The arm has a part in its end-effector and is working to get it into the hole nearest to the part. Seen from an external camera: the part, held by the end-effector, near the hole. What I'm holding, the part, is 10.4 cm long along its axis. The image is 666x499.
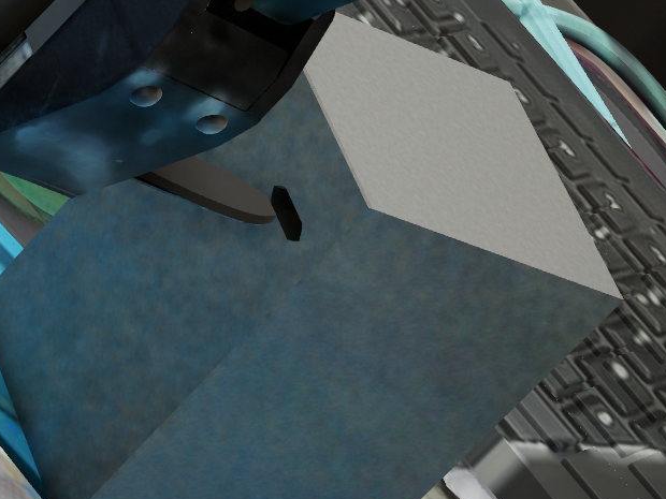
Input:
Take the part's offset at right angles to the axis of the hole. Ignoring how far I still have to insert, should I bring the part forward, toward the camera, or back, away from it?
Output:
I should bring it back.
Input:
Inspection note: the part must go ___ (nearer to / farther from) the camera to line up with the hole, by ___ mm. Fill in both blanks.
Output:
Farther from, 9 mm
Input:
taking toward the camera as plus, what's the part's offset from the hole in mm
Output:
+9 mm
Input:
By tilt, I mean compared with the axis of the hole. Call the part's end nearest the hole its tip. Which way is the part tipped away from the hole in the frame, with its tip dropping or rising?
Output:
dropping
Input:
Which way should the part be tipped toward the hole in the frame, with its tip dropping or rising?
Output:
rising
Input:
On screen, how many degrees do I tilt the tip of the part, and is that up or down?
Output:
2°, up
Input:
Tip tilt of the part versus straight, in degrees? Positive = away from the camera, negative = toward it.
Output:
+3°
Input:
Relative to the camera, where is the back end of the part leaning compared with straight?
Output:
Toward the camera
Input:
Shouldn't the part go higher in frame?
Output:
Yes
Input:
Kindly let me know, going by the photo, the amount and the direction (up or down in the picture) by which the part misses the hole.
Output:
Down, 1 mm
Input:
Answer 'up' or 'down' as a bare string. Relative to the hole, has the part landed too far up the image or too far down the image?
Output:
down
